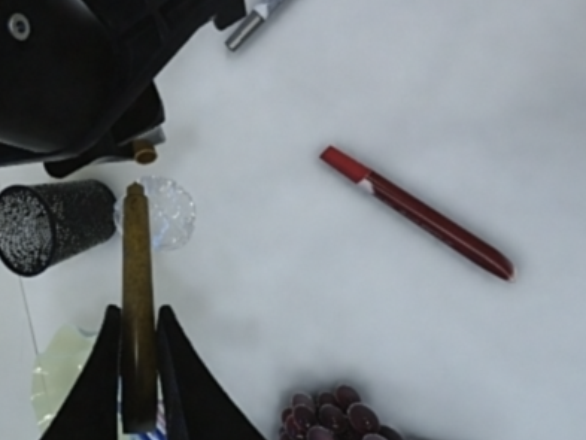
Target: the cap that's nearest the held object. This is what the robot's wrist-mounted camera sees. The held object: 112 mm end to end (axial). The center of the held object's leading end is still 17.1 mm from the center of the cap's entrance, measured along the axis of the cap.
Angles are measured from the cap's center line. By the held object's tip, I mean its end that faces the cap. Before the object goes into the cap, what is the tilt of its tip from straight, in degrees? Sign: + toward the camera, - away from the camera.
-4°
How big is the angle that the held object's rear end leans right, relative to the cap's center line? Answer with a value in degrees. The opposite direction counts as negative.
-7
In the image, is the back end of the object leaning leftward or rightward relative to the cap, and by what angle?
Leftward, 7°
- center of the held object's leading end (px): [135, 181]
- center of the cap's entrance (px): [146, 157]
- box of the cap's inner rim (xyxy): [136, 151, 155, 163]
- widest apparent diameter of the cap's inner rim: 19 px
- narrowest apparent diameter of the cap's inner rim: 12 px
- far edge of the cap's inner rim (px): [147, 163]
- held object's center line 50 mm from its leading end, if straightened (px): [149, 264]
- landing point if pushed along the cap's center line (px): [131, 159]
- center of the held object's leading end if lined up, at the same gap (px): [150, 179]
